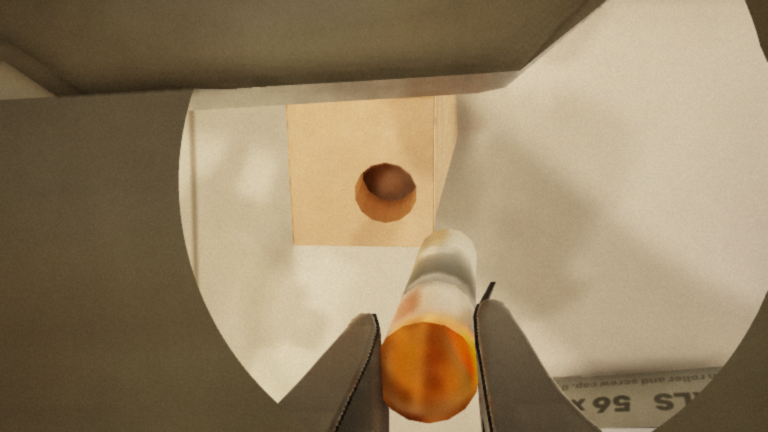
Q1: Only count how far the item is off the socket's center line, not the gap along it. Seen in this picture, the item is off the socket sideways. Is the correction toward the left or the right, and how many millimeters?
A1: Toward the left, 18.6 mm
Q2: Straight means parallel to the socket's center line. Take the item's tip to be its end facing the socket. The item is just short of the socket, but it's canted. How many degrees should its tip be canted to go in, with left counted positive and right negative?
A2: +4°
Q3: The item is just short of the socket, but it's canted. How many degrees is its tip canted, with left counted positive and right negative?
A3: -4°
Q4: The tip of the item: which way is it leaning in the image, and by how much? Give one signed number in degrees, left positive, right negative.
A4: -4°
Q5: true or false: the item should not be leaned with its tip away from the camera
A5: true
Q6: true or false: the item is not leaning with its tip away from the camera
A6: false
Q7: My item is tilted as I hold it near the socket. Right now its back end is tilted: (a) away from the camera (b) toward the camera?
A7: b
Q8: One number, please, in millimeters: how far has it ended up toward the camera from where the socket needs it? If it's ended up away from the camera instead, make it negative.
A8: -5.0 mm
